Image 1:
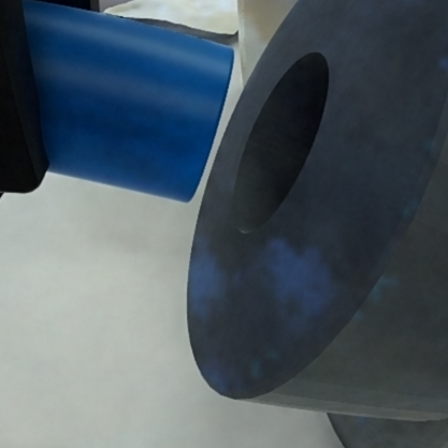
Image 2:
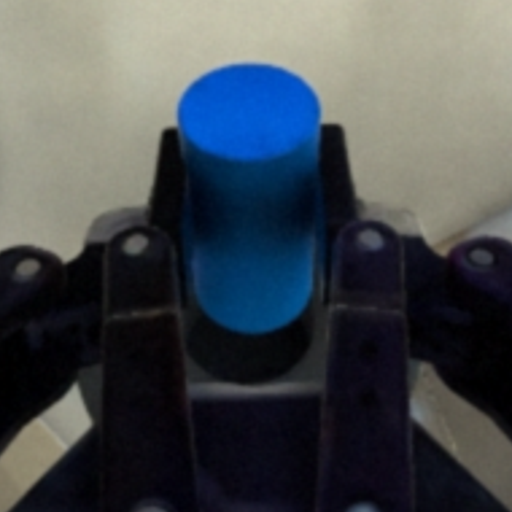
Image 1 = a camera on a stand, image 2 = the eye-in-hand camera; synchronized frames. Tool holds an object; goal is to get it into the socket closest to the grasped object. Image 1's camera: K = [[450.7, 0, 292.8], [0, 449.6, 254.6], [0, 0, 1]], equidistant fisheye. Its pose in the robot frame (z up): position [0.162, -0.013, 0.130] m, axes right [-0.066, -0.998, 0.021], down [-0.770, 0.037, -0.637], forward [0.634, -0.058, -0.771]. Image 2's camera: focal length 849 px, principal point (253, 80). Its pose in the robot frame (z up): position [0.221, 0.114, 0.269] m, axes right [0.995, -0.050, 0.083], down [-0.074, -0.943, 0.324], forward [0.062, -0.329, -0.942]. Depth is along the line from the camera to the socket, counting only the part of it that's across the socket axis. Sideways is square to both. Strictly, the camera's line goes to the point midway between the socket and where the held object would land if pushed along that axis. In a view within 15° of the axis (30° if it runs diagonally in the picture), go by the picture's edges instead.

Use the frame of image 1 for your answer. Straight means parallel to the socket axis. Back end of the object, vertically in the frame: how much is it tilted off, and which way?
5.9°, down
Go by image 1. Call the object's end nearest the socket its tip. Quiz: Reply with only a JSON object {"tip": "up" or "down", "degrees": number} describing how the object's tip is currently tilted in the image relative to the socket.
{"tip": "up", "degrees": 5.9}
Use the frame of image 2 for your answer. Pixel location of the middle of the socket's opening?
(246, 317)
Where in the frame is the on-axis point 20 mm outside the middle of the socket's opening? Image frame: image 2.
(246, 279)
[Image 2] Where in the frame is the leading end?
(253, 282)
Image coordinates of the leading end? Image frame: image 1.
(209, 125)
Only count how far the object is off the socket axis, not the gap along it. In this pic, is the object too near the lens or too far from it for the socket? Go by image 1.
Too far
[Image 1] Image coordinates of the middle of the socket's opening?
(274, 139)
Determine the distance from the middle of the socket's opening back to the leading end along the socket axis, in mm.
11 mm
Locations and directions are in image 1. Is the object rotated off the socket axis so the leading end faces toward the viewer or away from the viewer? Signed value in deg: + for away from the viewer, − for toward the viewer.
-3.7
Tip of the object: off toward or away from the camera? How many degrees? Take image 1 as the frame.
Toward, 3.7°
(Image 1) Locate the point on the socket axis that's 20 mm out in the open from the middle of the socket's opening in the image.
(169, 98)
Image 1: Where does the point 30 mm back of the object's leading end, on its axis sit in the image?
(49, 87)
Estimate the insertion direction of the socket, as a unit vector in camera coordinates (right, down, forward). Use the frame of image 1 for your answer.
[0.86, 0.28, 0.43]
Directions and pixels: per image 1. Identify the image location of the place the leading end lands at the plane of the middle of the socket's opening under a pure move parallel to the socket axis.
(264, 147)
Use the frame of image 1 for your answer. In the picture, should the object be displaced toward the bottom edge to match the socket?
No
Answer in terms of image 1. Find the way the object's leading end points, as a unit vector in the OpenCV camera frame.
[0.92, 0.20, 0.34]
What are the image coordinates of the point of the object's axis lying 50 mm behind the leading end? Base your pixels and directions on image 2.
(249, 141)
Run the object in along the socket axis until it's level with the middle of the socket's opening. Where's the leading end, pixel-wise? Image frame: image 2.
(253, 303)
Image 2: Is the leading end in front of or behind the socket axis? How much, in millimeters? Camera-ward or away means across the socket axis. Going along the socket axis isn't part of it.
Behind, 4 mm
